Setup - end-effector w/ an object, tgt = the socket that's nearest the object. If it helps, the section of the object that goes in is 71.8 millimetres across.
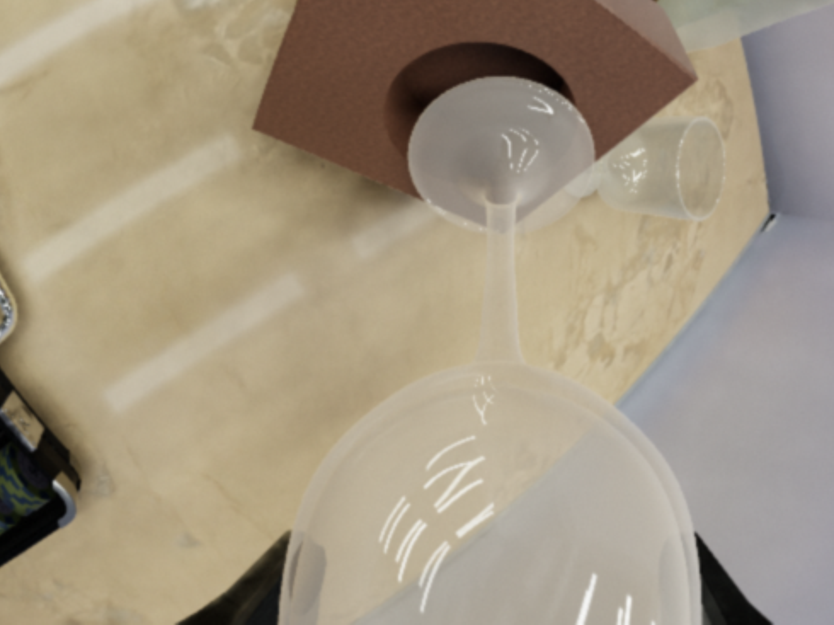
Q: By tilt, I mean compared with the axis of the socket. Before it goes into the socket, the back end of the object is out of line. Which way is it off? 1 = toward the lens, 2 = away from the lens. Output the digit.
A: 1
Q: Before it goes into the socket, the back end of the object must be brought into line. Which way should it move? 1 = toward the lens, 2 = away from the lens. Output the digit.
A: 2
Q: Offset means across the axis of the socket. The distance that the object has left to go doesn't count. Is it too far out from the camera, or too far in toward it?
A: Too far out from the camera, 10 mm.
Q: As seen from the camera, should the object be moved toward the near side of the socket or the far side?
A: near
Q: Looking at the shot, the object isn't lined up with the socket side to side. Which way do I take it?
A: Left
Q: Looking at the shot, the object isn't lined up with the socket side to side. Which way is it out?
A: Right
